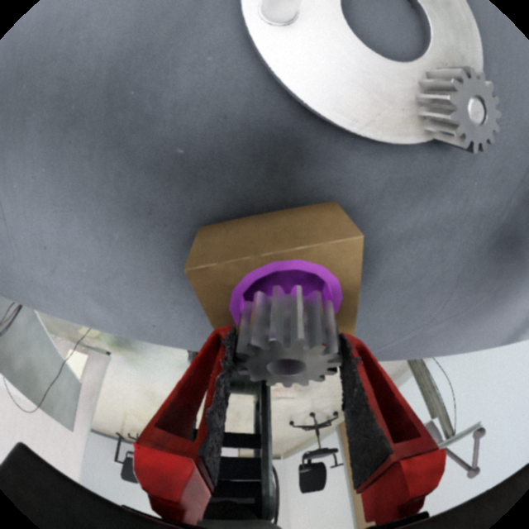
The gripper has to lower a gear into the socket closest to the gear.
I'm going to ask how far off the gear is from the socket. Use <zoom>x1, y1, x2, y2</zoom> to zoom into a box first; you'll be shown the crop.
<zoom>180, 240, 370, 430</zoom>
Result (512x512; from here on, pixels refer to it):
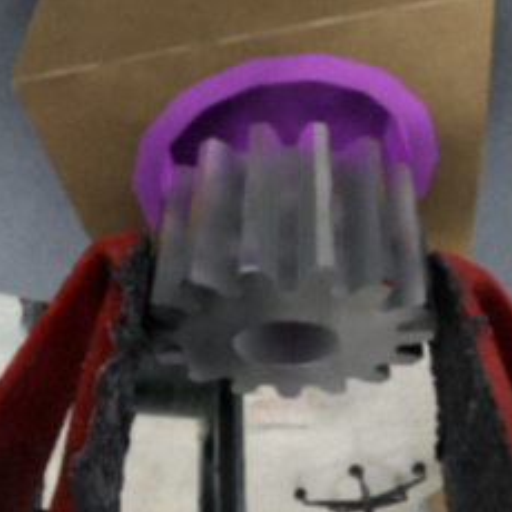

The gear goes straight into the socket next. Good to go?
No. Tilt the gear's rear end 8° right and 3° towards the camera, pivoting on its leading end. Then push it straight in.

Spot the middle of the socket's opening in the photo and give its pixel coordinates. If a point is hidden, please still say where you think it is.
x=287, y=181

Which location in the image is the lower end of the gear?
x=290, y=210

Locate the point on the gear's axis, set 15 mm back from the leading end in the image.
x=289, y=287

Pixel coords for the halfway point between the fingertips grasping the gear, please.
x=286, y=276

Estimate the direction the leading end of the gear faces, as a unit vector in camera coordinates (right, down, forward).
[0.08, -0.63, 0.77]

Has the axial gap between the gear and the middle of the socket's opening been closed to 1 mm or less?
No

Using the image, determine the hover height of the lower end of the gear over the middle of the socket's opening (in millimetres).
7.3

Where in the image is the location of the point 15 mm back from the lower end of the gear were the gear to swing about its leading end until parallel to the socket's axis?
x=302, y=284

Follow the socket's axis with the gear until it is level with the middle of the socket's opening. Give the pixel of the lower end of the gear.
x=285, y=179
